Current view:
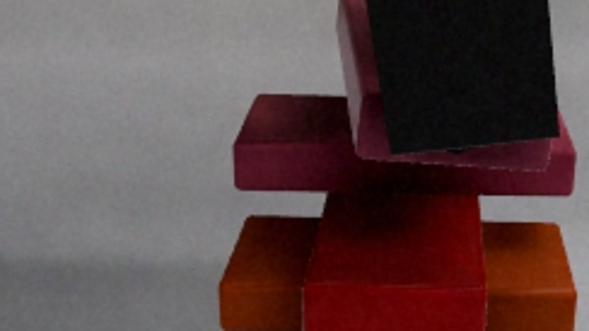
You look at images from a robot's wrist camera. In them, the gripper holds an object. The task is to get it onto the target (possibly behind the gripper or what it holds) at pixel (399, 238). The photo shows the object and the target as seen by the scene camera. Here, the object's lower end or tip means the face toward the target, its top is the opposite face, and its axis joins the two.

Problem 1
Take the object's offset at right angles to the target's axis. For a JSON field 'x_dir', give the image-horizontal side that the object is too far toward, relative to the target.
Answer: right

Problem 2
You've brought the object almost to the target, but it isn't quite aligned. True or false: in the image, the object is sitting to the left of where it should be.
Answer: False
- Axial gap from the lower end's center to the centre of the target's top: 15.1 mm
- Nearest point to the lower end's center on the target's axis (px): (401, 115)
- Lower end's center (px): (425, 92)
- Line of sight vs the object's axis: 71°

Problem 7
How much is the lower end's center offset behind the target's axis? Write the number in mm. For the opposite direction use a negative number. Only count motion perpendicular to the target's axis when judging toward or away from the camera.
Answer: 8.2
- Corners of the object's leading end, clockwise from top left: (334, 30), (474, 44), (548, 175), (354, 161)

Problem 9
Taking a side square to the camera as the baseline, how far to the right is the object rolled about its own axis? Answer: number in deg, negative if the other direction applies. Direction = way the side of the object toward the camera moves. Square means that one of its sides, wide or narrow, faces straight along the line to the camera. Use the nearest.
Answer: 10

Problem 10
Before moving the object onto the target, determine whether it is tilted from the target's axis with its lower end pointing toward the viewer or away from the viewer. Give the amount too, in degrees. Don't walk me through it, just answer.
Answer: Away, 1°
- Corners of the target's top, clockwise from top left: (324, 194), (481, 198), (489, 291), (298, 285)
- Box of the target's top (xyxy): [298, 194, 489, 291]
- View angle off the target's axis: 63°
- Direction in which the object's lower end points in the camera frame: [-0.15, 0.93, 0.34]

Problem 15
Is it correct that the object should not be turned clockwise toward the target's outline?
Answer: No

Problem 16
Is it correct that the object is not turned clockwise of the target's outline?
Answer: Yes

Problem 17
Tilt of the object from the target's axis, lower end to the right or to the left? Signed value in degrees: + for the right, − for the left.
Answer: -6
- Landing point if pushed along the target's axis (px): (422, 207)
